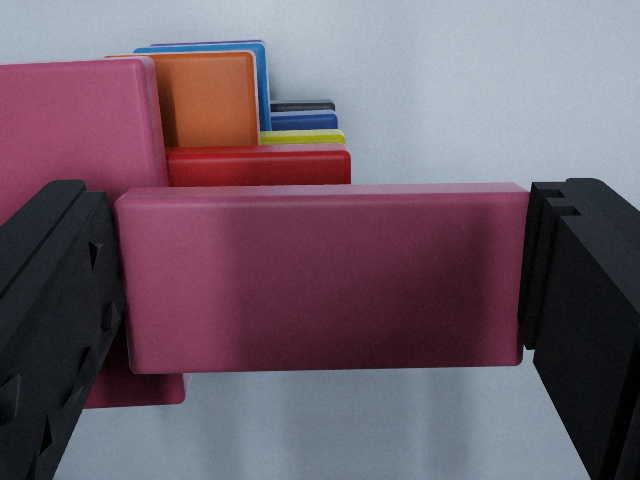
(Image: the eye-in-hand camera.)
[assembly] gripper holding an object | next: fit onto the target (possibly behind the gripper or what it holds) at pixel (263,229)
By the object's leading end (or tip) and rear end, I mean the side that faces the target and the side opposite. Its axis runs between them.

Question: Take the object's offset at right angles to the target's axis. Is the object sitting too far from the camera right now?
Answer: Yes

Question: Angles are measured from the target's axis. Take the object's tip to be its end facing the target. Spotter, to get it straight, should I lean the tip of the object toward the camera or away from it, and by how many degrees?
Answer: Toward the camera, 2.2°

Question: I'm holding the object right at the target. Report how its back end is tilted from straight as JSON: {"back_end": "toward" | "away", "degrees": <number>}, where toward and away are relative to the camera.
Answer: {"back_end": "toward", "degrees": 2.2}

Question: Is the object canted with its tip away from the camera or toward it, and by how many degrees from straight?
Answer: Tip away from the camera, 2.2°

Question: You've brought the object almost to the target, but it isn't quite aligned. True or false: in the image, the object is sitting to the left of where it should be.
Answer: False

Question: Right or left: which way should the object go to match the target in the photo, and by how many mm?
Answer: Left, 8 mm

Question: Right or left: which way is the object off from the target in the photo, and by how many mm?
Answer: Right, 8 mm
